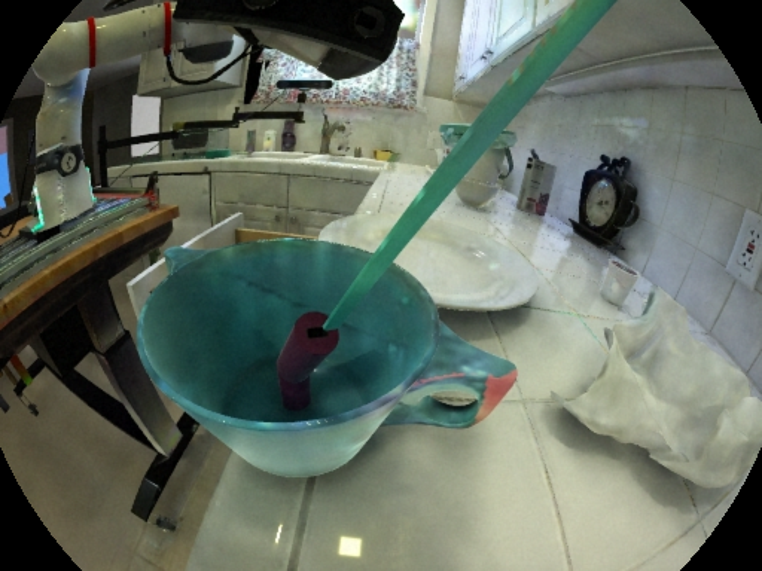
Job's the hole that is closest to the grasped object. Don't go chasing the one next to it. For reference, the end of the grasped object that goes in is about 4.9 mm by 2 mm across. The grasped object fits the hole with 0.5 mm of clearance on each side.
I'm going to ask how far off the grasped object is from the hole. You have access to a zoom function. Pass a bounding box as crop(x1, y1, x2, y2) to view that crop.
crop(270, 260, 420, 410)
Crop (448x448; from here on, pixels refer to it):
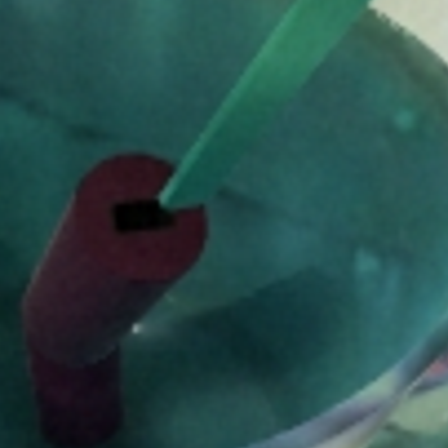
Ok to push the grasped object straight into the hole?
Not yet. Turn the grasped object 3° clockwise, as seen from its tail end. Move the grasped object 1.8 mm to the left and 1.2 mm toward the top of the picture. Then push it straight in.
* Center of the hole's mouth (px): x=142, y=215
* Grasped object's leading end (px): x=181, y=201
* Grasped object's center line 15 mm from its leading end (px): x=243, y=124
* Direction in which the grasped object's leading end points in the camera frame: [-0.46, 0.51, 0.73]
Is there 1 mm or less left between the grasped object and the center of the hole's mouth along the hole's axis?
No
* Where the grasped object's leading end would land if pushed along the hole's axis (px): x=158, y=230
